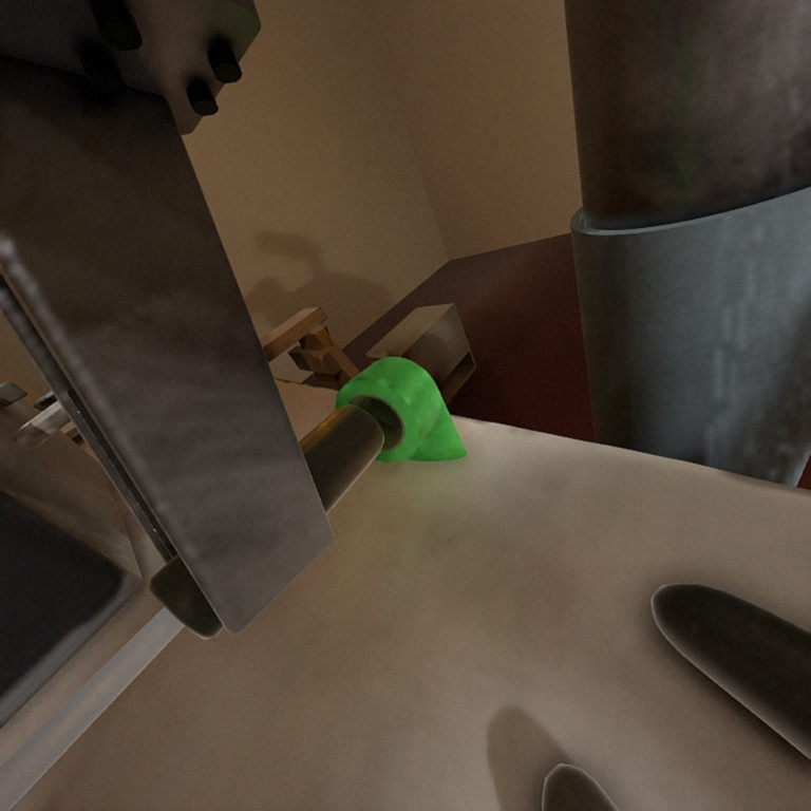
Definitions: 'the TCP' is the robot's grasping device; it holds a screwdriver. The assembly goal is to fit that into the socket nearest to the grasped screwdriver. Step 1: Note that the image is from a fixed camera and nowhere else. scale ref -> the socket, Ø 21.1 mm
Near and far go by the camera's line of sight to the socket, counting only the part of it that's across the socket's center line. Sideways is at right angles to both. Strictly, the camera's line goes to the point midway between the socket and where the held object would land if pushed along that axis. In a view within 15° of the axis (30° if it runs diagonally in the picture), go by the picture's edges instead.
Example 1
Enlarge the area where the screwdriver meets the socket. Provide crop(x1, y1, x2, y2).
crop(320, 360, 430, 470)
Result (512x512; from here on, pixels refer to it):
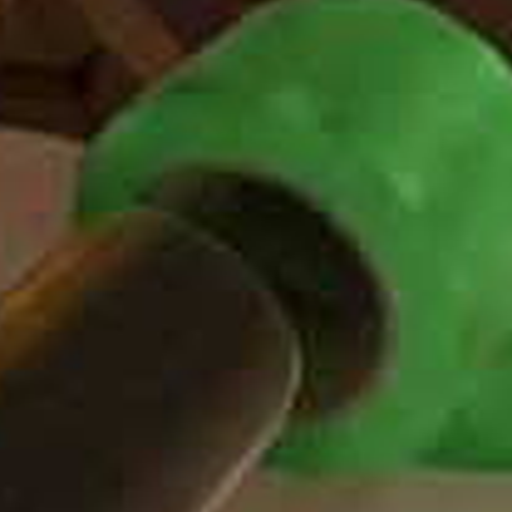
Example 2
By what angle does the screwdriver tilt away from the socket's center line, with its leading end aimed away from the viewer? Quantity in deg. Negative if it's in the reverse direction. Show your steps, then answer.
Leading end at (207, 296)
10 mm back along its center line: (120, 385)
If it were straight, that would be at (130, 373)
The difference has a component of 17.2 px away from the viewer
At about 9.48 px/mm, that's 17.2 / 9.48 = 1.8 mm
Its rear end leans asin(1.8 / 10) = 10° that way, so its leading end points toward the viewer
Answer: -10
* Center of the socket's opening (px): (256, 296)
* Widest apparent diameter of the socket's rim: 284 px
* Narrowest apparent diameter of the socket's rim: 200 px
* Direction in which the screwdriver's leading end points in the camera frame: [0.51, -0.57, 0.65]
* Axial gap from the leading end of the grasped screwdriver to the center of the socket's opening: 3.2 mm
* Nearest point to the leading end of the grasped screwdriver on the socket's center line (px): (235, 318)
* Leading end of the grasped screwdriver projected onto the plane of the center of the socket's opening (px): (229, 274)
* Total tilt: 10°
